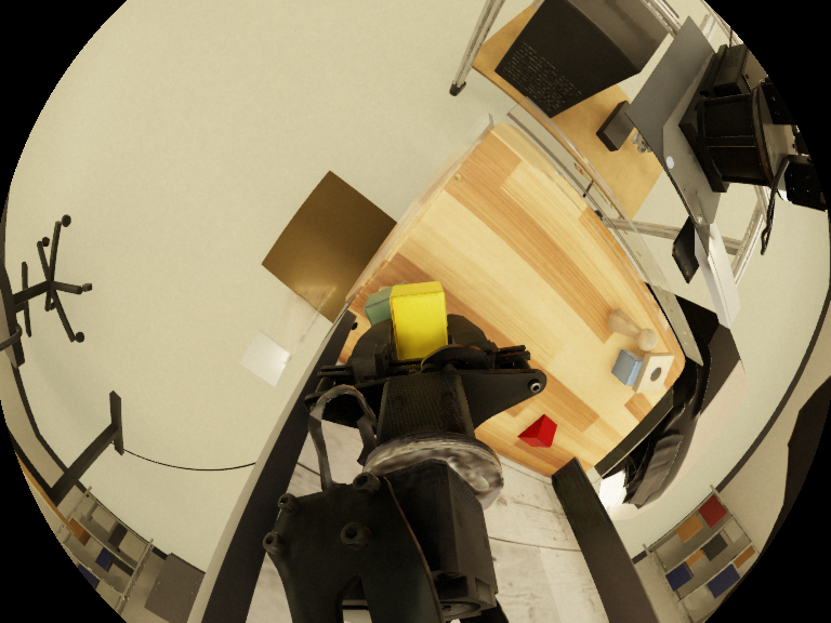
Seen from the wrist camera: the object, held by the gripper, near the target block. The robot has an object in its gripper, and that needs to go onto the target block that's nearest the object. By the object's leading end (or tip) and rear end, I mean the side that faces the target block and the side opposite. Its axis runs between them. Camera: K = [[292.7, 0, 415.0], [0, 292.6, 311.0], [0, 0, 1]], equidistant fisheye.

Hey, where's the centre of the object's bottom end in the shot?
(421, 330)

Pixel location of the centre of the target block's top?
(393, 321)

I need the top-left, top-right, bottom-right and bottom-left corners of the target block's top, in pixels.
(362, 307), (406, 291), (423, 334), (380, 348)

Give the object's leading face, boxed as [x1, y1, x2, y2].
[392, 280, 448, 375]

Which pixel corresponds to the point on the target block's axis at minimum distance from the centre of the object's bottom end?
(392, 323)

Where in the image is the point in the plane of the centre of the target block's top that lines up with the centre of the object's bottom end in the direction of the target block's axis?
(421, 329)

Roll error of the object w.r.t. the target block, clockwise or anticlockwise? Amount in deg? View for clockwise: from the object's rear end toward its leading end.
clockwise, 13°

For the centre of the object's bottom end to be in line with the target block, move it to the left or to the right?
left

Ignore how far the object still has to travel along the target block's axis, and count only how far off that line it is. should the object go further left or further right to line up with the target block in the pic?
further left

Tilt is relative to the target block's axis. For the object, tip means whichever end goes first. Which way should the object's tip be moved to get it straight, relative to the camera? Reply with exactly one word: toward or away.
toward

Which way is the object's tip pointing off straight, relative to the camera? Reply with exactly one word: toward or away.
away

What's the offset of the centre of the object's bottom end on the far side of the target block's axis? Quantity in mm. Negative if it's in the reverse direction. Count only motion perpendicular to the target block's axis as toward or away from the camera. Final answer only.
5.5

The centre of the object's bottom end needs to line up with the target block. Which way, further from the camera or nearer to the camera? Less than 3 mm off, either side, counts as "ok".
nearer
